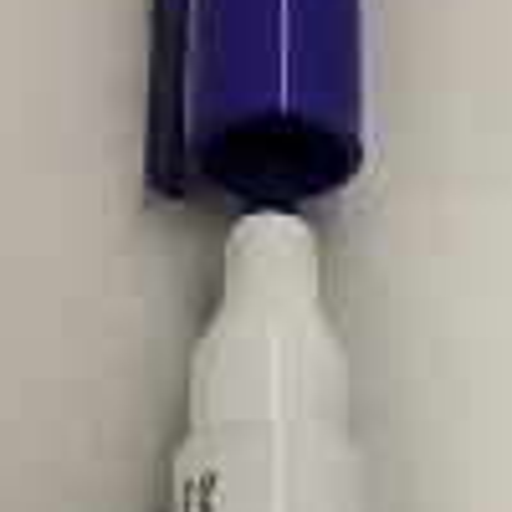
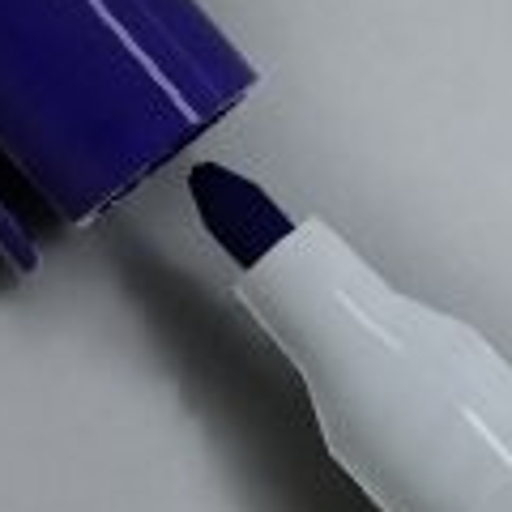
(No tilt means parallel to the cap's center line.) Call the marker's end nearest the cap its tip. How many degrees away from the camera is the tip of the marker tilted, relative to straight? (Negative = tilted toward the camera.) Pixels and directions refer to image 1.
5°

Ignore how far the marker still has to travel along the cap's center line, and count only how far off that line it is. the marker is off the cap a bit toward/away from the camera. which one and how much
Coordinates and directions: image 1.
toward, 2.0 mm
